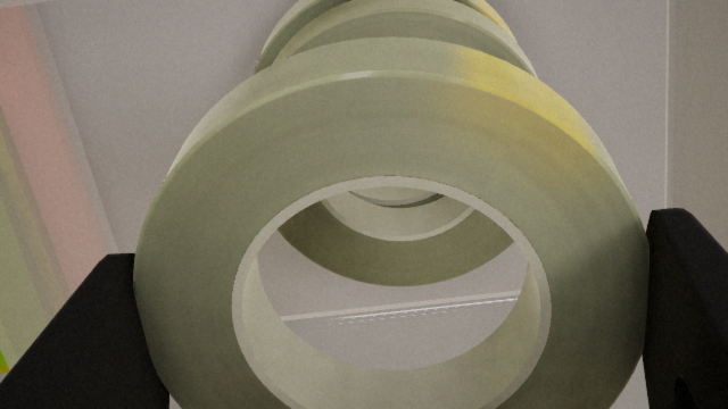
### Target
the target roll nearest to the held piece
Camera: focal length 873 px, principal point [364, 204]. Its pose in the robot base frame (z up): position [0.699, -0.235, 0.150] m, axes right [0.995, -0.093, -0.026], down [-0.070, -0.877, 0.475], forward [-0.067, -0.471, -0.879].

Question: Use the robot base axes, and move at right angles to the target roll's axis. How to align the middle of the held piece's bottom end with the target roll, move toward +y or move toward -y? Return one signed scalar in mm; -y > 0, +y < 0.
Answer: 12.0
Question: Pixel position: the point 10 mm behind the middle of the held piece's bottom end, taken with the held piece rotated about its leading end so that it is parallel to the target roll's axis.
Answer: [391, 316]
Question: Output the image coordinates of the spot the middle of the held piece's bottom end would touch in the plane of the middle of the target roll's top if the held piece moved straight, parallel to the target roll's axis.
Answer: [390, 94]
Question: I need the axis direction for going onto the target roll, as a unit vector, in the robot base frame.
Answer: [0.00, 0.00, -1.00]
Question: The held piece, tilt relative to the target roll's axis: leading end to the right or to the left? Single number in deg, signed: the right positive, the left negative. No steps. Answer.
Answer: 1
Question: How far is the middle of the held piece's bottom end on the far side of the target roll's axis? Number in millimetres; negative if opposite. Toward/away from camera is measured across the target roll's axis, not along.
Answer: -11.9
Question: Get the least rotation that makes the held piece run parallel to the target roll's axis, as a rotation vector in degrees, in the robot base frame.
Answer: [0, 1, 0]
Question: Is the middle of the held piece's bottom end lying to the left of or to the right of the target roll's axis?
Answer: left
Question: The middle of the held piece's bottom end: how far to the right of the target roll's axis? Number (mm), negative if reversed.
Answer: -1.5
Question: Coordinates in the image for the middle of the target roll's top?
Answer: [400, 160]
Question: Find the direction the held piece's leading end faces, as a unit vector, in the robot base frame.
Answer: [0.01, 0.00, -1.00]
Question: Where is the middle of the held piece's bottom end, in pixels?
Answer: [391, 263]
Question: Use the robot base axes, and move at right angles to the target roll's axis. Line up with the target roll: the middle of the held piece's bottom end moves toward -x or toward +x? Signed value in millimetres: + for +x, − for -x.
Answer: 0.8
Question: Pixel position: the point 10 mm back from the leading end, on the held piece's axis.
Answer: [390, 316]
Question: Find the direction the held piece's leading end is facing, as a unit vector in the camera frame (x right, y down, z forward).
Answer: [0.04, -0.47, 0.88]
